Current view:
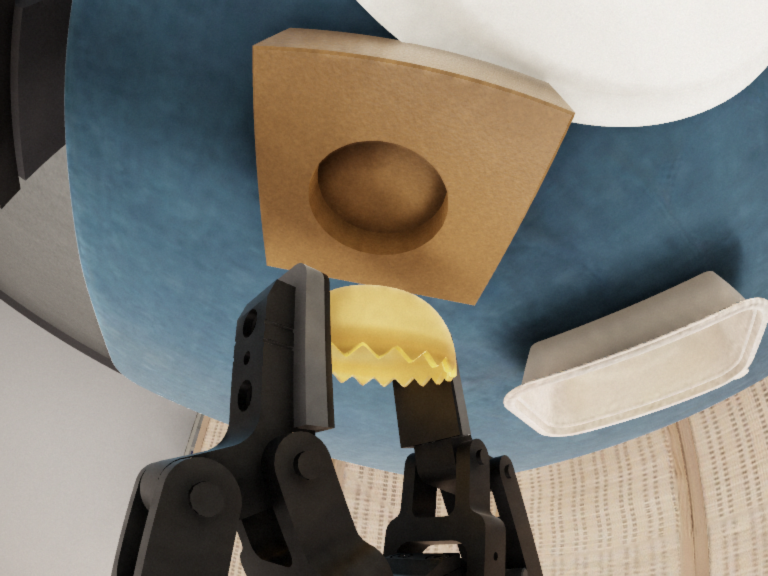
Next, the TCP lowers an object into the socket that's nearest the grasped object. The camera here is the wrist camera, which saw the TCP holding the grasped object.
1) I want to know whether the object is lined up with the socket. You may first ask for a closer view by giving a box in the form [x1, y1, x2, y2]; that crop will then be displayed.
[140, 160, 480, 500]
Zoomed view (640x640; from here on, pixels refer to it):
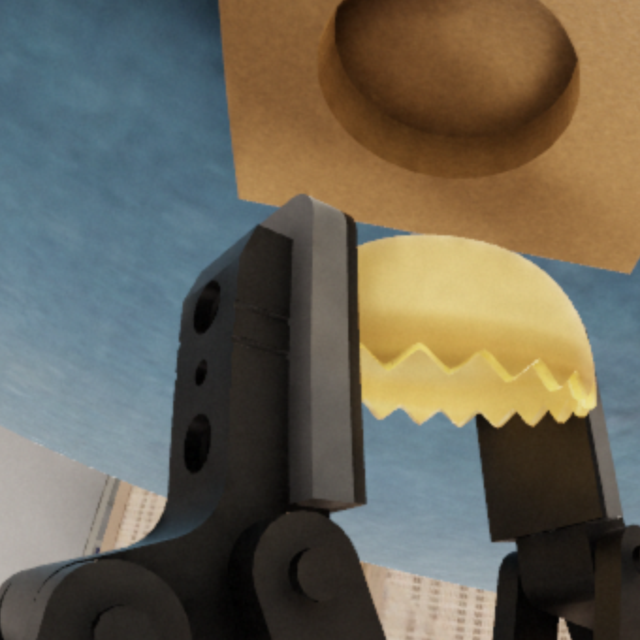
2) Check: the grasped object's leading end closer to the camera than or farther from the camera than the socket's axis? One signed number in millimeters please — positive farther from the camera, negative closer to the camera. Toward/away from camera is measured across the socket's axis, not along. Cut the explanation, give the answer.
6.0
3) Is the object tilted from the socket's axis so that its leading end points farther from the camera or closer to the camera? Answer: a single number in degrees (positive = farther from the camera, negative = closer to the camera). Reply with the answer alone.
-16.1
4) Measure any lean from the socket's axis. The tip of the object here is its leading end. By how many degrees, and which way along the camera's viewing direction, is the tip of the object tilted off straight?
16.1° toward the camera
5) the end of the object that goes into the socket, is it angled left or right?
left
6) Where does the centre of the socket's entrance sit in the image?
(446,83)
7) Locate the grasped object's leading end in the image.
(442,265)
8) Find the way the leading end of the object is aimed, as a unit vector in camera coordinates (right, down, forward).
[0.07, -0.91, 0.40]
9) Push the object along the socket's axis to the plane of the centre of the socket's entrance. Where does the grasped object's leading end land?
(467,112)
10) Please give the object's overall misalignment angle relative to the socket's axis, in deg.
16.8°
